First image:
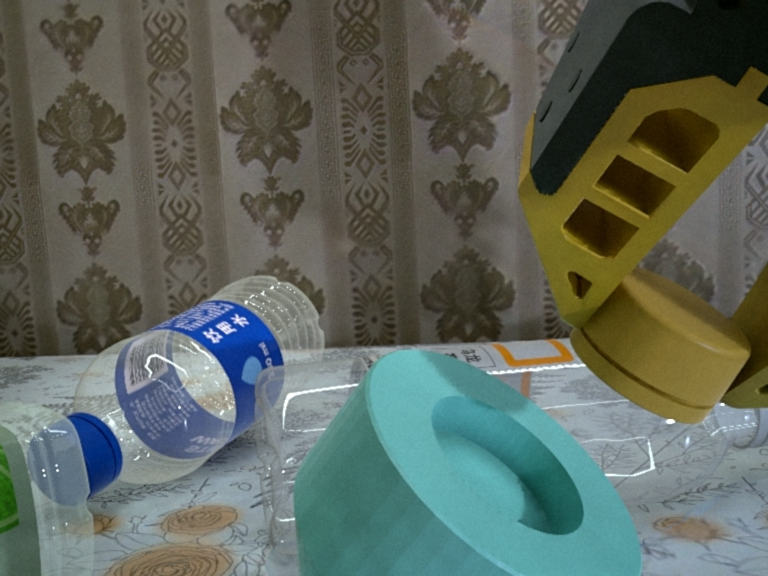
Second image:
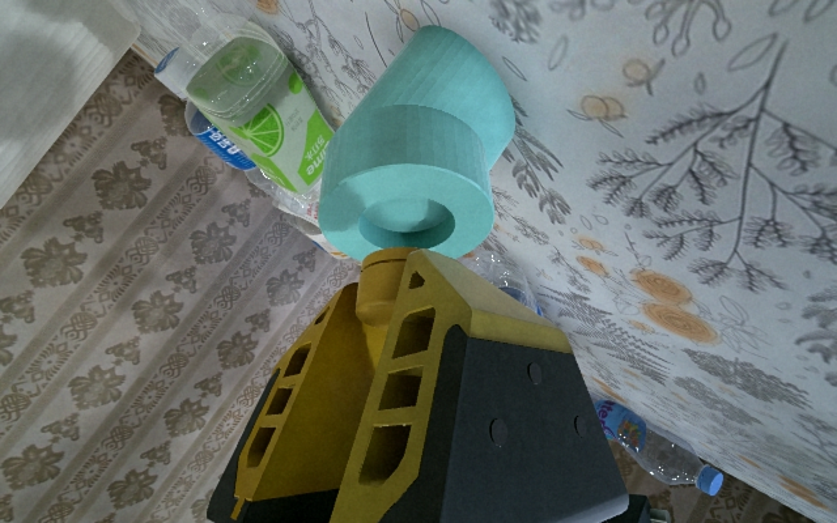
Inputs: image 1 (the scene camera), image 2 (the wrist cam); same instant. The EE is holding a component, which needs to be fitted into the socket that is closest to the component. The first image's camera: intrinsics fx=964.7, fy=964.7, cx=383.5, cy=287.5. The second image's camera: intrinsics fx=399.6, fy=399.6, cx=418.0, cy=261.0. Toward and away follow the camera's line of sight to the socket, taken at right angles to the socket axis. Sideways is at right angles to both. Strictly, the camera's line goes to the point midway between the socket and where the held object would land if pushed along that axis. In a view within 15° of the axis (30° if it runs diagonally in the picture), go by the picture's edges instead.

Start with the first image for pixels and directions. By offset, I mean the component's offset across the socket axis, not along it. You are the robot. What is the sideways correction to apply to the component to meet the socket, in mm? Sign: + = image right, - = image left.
-7.5 mm
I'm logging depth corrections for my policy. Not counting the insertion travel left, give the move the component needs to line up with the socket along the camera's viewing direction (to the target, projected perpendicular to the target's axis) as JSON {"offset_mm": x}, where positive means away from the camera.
{"offset_mm": -12.9}
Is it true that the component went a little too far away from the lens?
Yes
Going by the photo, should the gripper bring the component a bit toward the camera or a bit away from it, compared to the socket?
A bit toward the camera, 12.9 mm.
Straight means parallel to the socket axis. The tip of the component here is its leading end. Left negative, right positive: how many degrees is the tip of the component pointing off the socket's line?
7°
